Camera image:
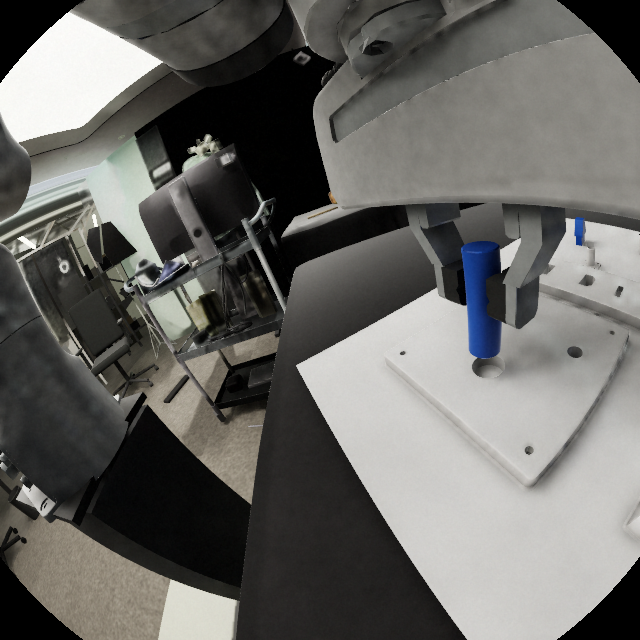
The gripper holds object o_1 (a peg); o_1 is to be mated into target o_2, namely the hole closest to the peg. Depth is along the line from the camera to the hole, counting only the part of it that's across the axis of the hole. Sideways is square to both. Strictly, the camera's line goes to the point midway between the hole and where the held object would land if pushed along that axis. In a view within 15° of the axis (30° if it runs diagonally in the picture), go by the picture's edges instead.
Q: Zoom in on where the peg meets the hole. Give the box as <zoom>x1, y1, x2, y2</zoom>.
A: <zoom>390, 240, 570, 420</zoom>
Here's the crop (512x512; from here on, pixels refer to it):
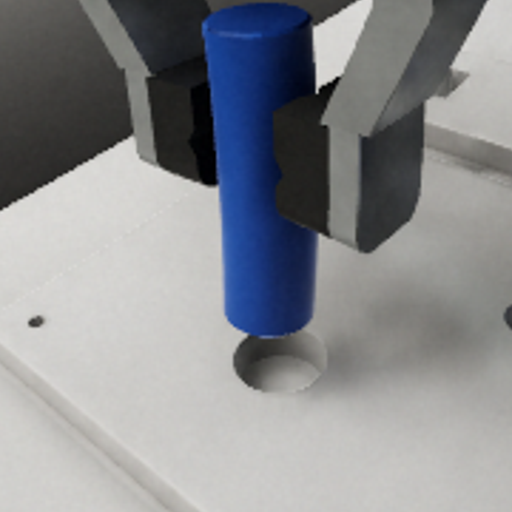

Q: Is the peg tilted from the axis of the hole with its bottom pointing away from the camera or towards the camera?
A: towards

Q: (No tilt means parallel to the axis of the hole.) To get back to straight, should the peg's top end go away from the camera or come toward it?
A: Toward

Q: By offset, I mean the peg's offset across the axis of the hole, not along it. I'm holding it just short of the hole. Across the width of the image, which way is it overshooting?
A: To the left.

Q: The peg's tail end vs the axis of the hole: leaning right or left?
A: right

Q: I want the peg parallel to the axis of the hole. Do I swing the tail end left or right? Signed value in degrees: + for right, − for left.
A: -2.6

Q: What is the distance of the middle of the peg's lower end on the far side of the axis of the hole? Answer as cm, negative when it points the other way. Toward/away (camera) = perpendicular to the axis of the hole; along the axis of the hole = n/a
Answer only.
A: -0.12
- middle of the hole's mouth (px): (279, 357)
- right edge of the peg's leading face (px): (315, 309)
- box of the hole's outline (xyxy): [233, 325, 326, 392]
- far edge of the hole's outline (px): (279, 325)
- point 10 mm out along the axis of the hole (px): (279, 313)
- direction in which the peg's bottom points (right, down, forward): [0.30, 0.86, 0.41]
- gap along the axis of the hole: 1.20 cm
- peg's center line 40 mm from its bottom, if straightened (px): (251, 84)
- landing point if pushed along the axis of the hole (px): (269, 362)
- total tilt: 4.0°
